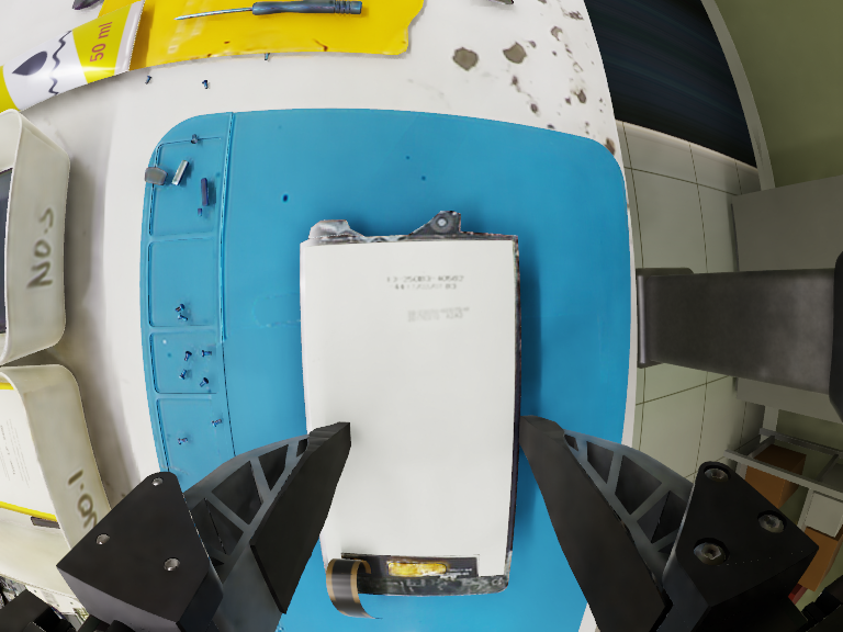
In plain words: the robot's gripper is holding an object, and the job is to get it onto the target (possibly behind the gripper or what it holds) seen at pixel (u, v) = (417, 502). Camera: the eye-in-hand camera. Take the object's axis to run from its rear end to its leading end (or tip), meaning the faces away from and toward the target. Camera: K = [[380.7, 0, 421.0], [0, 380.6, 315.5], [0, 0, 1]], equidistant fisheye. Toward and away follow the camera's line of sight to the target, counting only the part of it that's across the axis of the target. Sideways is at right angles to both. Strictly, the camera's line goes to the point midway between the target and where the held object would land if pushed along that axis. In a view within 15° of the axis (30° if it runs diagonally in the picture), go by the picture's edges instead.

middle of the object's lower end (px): (412, 453)
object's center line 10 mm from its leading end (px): (410, 465)
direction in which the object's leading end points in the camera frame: [0.03, -0.02, 1.00]
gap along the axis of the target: 15.6 mm
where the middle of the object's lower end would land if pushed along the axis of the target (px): (403, 437)
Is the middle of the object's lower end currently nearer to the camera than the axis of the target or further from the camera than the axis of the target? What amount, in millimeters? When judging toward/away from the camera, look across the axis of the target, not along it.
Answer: nearer, 28.6 mm
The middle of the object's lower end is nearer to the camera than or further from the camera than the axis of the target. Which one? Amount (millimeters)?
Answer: nearer, 28.6 mm
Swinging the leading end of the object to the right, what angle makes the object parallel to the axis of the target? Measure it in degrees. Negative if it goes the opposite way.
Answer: -13.0
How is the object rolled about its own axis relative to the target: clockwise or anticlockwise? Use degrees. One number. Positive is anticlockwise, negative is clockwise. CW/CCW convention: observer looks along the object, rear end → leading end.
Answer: +0.6
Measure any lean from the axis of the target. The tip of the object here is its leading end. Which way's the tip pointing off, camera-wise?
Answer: Away from the camera.
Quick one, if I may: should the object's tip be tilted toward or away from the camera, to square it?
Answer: Toward
